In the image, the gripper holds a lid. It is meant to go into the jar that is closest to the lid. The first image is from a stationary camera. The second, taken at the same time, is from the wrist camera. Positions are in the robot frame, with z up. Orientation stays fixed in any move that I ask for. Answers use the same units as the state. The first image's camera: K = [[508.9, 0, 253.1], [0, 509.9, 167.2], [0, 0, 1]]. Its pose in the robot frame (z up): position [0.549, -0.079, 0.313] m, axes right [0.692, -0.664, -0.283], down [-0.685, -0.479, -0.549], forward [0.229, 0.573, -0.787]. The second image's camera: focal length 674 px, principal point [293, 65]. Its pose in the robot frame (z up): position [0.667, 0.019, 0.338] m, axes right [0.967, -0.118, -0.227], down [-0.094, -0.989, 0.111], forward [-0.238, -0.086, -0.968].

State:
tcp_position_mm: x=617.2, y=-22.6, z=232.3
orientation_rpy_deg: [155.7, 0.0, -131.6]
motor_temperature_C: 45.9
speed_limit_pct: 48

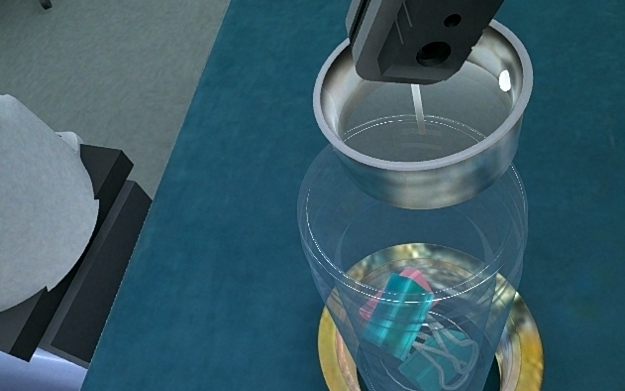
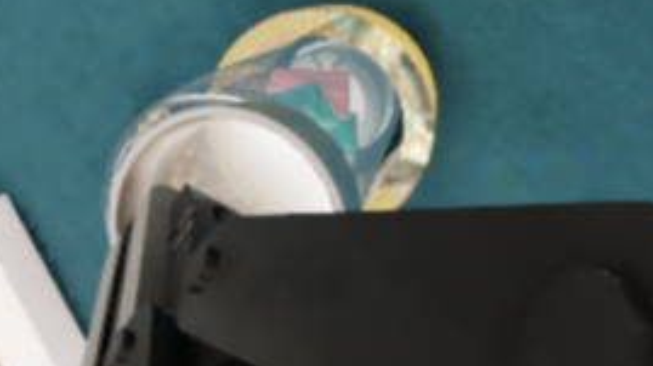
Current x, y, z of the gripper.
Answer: x=617.2, y=-22.6, z=232.3

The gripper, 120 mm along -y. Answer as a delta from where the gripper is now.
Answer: x=0.0, y=-120.0, z=0.0

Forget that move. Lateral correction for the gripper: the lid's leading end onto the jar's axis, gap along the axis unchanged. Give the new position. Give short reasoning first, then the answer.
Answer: Now at x=617.2, y=-22.6, z=232.3
Move by x=-14.9, y=-4.5, z=0.0
x: 617.2 - 14.9 = 602.3
y: -22.6 - 4.5 = -27.1
z: 232.3 + 0.0 = 232.3
Answer: x=602.3, y=-27.1, z=232.3
